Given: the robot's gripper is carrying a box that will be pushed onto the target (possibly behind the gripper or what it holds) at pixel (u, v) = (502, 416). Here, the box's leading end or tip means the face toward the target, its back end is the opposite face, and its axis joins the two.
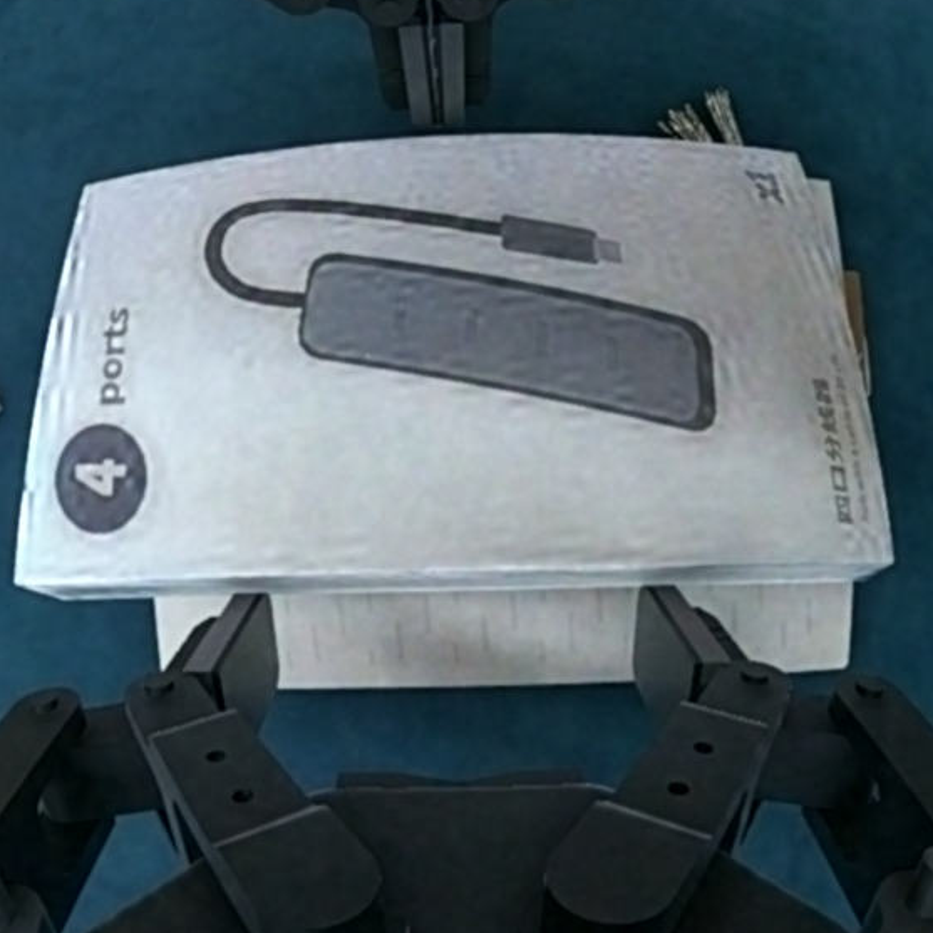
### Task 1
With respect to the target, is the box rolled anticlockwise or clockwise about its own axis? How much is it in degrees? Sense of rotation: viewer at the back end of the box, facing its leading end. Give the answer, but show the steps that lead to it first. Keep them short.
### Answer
Across its leading end, its midline runs from x=84, y=393 to x=831, y=370
Matched to the target, that would run from x=84, y=395 to x=831, y=367
So it's rolled about 0°
=> 0°

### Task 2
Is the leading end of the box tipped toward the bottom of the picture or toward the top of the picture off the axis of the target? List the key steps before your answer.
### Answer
Leading end at x=455, y=362
20 mm back along its center line: x=453, y=319
If it were straight, that would be at x=452, y=346
The difference has a component of 27.6 px toward the top of the picture
At about 4.52 px/mm, that's 27.6 / 4.52 = 6.1 mm
Its back end leans asin(6.1 / 20) = 18° that way, so its leading end points toward the bottom of the picture
=> Down

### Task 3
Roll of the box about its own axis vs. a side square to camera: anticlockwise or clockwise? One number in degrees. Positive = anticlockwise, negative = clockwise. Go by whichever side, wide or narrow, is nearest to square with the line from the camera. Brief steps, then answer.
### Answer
Across its leading end, its midline runs from x=84, y=393 to x=831, y=370
Square to the camera, that would run from x=83, y=400 to x=830, y=363
So it's rolled about 1° clockwise
=> -1

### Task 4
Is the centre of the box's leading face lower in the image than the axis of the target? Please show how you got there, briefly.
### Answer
Leading end at x=455, y=362, target at x=502, y=416
Gap along the axis ≈ 24.9 mm
Pushed straight on, it lands at x=459, y=377
Its miss has a component of 39.6 px toward the top of the picture
Scale that way ≈ 3.62 px/mm
Offset = 39.6 / 3.62 = 10.9 mm
=> No

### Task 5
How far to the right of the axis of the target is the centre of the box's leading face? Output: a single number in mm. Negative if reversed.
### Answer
-11.8

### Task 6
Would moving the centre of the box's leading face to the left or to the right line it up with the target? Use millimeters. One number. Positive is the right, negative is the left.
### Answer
11.8
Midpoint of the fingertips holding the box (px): x=455, y=625
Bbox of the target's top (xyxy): [140, 180, 851, 690]
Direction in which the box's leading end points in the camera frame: [0.06, 0.16, 0.98]
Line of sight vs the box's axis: 27°
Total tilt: 18°
